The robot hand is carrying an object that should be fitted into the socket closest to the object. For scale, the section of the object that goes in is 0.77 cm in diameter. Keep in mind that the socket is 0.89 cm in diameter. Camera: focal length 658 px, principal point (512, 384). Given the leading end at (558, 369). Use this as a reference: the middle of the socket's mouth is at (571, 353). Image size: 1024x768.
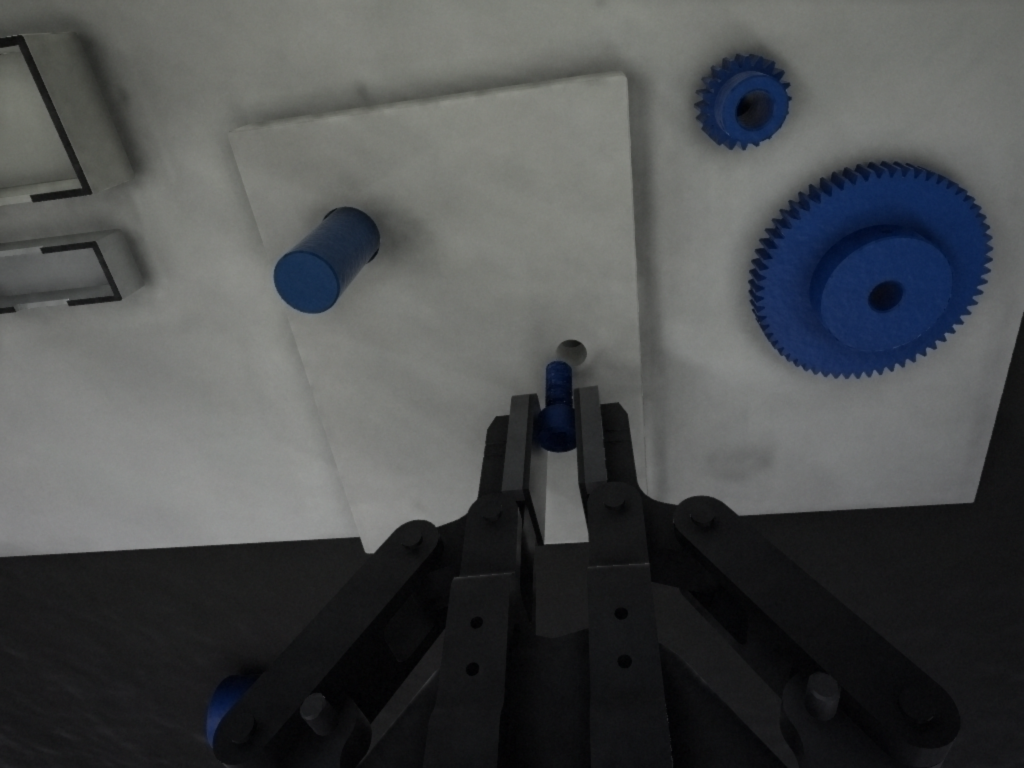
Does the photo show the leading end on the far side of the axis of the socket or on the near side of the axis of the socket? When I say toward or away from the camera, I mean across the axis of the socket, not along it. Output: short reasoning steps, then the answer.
Leading end at (558, 369), socket at (571, 353)
Gap along the axis ≈ 2.3 mm
Pushed straight in, it lands at (558, 365)
Its miss has a component of 11.6 px to the far side
Scale that way ≈ 2.96 px/mm
Offset = 11.6 / 2.96 = 3.9 mm
=> Far side

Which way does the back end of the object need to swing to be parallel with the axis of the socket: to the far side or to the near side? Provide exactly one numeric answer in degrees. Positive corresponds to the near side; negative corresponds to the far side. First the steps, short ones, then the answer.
If it were straight, the object would be seen about 28° from end-on
It's seen about 47° from end-on
Its back end leans 47 - 28 = 19° to the far side, so its leading end points to the near side
=> 19
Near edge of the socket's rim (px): (571, 340)
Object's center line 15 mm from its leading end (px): (558, 407)
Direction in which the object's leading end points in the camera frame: [0.04, -0.74, 0.67]
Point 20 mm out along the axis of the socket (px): (571, 387)
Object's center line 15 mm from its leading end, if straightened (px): (558, 394)
